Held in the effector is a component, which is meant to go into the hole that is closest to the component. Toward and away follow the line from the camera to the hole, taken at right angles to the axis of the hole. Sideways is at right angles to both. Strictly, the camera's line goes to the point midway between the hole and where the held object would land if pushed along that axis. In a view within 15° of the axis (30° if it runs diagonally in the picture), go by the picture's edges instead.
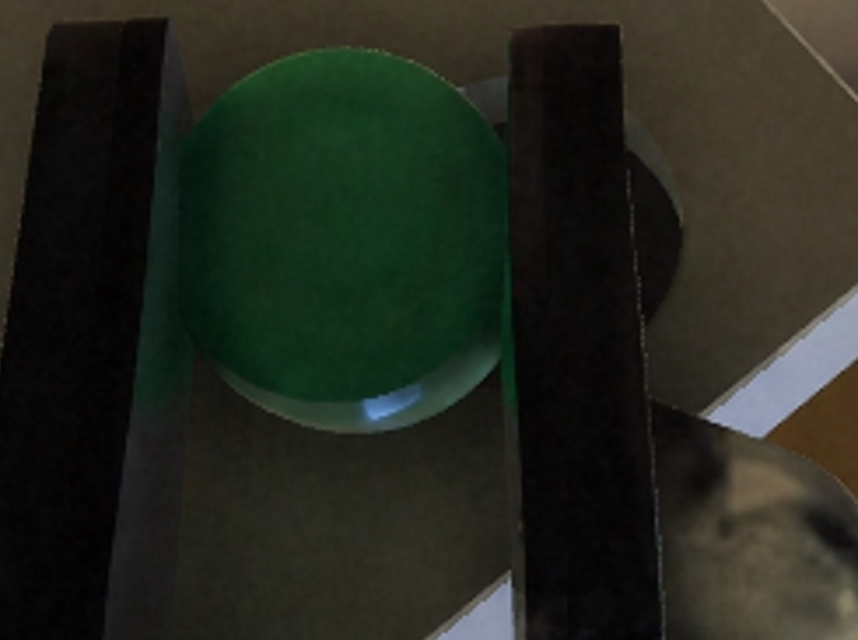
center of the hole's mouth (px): [518, 226]
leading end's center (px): [360, 257]
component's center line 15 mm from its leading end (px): [335, 214]
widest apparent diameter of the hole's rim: 328 px
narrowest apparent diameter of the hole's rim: 310 px
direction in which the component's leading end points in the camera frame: [0.02, 0.35, 0.94]
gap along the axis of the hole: 11.6 mm
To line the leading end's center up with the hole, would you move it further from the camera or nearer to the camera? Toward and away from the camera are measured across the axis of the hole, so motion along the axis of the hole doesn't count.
further
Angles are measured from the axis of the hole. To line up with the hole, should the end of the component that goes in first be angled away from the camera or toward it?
toward
